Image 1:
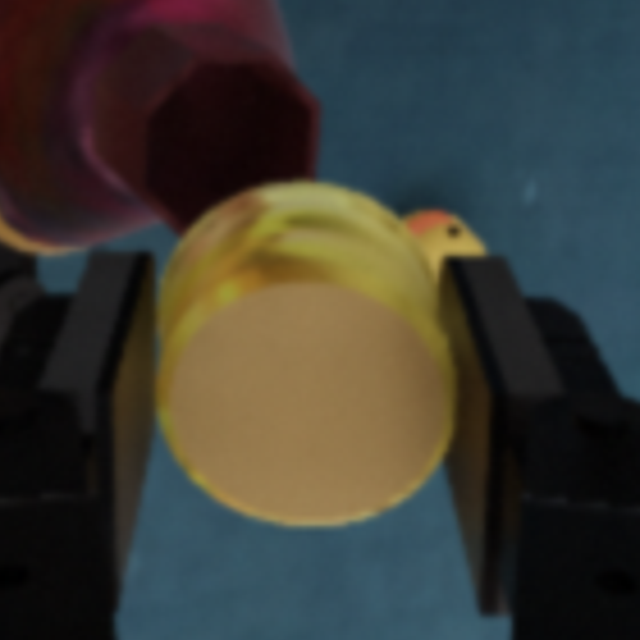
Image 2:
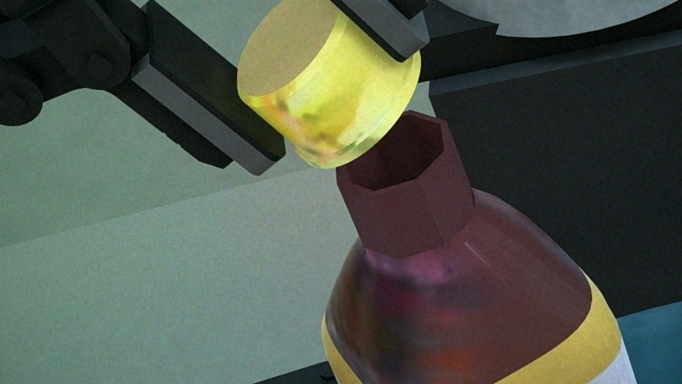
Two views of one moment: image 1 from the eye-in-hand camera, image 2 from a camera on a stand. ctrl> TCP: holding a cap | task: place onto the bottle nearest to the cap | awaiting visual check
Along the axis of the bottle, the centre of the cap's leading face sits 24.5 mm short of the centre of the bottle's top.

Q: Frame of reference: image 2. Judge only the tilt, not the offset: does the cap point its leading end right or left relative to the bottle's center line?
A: right
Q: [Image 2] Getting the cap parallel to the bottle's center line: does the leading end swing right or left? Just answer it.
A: left
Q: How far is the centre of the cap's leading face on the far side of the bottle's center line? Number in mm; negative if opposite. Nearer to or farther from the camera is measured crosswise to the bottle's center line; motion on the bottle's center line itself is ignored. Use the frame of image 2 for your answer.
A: -13
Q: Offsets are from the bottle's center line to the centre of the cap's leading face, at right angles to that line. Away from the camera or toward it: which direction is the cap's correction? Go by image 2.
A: Away from the camera.
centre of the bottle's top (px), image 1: [229, 147]
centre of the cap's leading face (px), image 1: [299, 310]
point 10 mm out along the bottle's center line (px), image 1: [259, 169]
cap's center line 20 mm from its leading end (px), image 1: [302, 392]
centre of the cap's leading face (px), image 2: [360, 102]
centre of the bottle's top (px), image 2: [391, 151]
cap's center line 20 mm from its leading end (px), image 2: [295, 46]
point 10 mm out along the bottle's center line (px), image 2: [377, 117]
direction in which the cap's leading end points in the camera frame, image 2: [0.65, 0.53, 0.54]
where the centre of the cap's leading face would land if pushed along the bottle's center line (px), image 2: [395, 189]
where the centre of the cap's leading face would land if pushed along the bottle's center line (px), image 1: [223, 240]
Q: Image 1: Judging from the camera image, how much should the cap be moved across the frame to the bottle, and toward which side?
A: 1 mm toward the right
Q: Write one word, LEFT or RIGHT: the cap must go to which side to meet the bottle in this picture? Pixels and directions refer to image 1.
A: RIGHT
